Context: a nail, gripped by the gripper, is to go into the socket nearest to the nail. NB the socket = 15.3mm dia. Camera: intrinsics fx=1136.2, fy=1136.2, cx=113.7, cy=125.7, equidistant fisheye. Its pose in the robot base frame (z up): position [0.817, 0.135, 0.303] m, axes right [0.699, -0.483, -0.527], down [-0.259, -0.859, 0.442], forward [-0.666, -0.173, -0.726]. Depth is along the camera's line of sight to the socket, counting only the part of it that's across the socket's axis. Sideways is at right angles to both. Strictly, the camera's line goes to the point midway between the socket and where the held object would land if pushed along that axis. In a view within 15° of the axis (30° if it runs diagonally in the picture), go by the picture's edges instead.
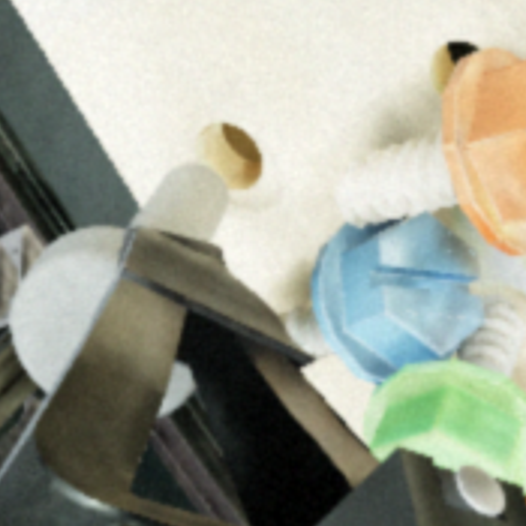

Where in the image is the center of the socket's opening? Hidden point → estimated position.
(228, 156)

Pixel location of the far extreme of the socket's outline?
(208, 177)

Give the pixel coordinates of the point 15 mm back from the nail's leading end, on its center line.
(173, 229)

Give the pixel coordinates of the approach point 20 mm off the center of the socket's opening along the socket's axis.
(181, 205)

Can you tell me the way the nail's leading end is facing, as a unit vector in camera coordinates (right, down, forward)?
[0.33, -0.38, 0.86]

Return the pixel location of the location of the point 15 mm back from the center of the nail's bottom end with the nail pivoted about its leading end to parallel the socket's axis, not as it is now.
(157, 232)

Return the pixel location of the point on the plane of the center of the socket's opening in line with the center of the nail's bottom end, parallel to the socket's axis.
(220, 168)

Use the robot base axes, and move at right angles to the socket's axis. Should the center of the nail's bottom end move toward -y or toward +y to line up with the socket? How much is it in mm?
+y, 1.9 mm

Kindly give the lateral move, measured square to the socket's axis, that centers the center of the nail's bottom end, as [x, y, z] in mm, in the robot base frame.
[3.4, 1.9, 0.0]

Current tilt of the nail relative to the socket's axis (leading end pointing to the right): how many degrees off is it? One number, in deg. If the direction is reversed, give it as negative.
-6

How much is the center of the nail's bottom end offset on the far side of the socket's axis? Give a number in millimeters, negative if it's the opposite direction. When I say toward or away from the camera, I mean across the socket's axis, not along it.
3.9

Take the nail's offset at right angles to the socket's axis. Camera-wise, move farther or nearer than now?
Nearer

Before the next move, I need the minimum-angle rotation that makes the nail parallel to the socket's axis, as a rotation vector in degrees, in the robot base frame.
[-1, -14, 0]

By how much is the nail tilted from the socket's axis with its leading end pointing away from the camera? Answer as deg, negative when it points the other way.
13

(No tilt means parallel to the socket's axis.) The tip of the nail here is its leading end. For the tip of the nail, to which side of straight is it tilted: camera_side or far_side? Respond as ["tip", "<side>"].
["tip", "far_side"]
